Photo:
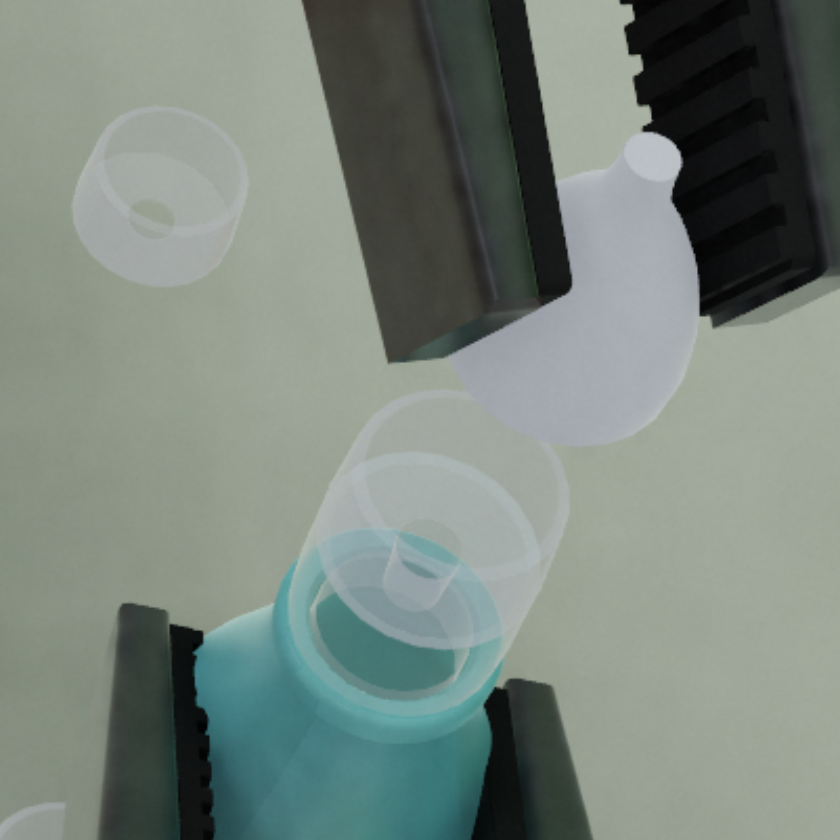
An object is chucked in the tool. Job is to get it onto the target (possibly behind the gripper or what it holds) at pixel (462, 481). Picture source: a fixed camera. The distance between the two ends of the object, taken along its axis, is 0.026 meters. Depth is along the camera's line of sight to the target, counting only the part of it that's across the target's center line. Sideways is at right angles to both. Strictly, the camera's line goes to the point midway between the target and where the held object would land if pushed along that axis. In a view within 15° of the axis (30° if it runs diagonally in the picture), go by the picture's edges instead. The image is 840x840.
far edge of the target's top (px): [503, 400]
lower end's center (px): [560, 344]
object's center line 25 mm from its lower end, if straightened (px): [651, 166]
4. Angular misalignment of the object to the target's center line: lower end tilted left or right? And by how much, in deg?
right, 1 degree
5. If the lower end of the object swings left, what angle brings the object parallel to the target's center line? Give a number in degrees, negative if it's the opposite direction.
1
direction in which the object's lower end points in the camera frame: [-0.28, 0.56, 0.78]
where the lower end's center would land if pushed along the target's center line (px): [451, 557]
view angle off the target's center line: 36 degrees
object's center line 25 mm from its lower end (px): [648, 165]
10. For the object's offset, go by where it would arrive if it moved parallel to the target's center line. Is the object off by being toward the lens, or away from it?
Toward the lens, 8 mm.
